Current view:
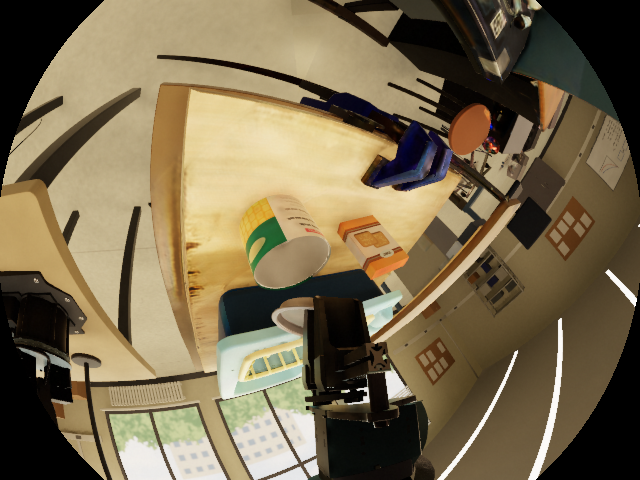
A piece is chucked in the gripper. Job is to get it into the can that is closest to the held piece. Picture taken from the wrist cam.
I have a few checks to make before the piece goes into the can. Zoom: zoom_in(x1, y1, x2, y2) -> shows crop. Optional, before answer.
zoom_in(160, 220, 370, 430)
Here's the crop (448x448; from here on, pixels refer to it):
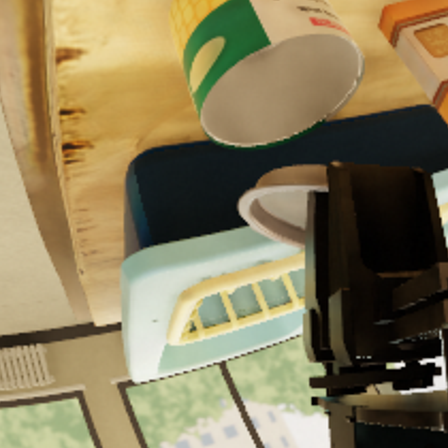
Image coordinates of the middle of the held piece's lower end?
[340, 204]
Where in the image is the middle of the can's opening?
[284, 94]
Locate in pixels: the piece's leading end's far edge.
[349, 234]
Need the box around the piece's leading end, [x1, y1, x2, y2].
[256, 164, 426, 234]
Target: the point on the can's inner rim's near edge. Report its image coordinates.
[260, 46]
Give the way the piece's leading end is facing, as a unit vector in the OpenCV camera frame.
[0.14, -0.73, 0.67]
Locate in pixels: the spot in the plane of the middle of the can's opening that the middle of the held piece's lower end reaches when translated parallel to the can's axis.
[287, 101]
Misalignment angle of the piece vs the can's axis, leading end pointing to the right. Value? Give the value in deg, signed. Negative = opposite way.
+33
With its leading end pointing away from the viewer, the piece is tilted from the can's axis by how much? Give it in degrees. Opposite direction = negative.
+10
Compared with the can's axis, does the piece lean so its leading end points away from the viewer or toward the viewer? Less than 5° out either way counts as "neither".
away
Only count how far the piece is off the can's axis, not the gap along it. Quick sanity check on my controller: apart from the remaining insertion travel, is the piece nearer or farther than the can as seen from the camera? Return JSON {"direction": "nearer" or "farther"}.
{"direction": "farther"}
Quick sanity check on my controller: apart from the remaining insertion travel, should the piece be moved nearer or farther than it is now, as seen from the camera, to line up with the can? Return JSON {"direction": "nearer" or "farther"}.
{"direction": "nearer"}
